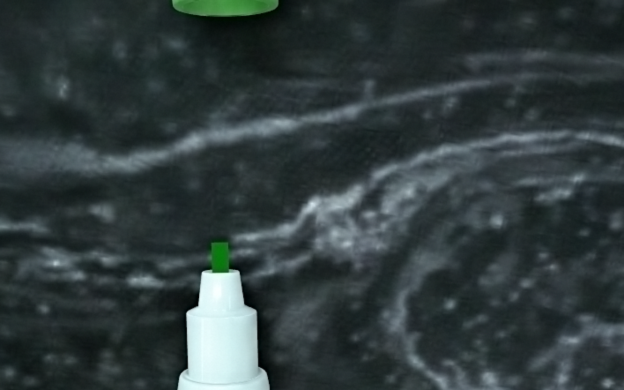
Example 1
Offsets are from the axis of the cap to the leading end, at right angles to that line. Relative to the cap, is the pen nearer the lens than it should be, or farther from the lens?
Farther

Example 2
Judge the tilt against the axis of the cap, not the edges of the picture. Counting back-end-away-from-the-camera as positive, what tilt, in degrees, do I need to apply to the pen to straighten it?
5 degrees

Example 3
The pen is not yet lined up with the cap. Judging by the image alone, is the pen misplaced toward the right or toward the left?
Toward the left
